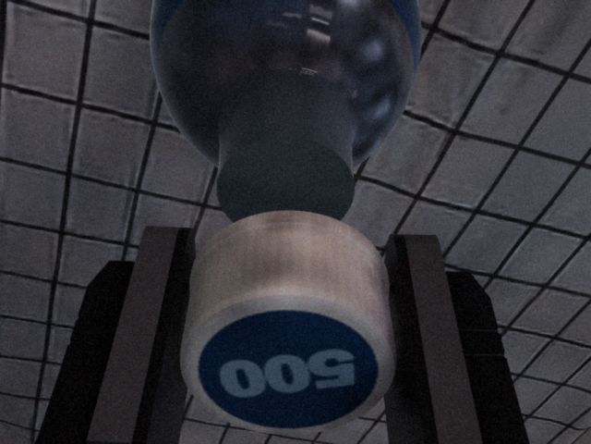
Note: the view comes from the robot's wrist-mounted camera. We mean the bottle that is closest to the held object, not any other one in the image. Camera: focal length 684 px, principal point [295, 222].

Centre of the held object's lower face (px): [289, 288]
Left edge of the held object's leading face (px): [190, 287]
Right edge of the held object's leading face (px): [388, 289]
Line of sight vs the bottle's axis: 41.5 degrees
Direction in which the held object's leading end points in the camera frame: [0.00, -0.61, 0.79]
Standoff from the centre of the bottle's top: 22.6 mm
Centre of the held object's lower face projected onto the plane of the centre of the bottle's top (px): [289, 193]
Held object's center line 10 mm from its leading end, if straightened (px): [289, 340]
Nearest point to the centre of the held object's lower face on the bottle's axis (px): [285, 287]

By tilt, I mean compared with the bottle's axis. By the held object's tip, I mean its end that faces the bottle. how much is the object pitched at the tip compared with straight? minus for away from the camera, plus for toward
-6.1°

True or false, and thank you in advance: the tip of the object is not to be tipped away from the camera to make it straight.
True

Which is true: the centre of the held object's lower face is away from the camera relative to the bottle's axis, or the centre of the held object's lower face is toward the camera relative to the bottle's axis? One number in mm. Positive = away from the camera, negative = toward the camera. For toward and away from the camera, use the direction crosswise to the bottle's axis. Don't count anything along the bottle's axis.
0.2

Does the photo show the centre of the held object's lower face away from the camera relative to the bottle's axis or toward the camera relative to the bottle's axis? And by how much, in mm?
Away, 0.2 mm
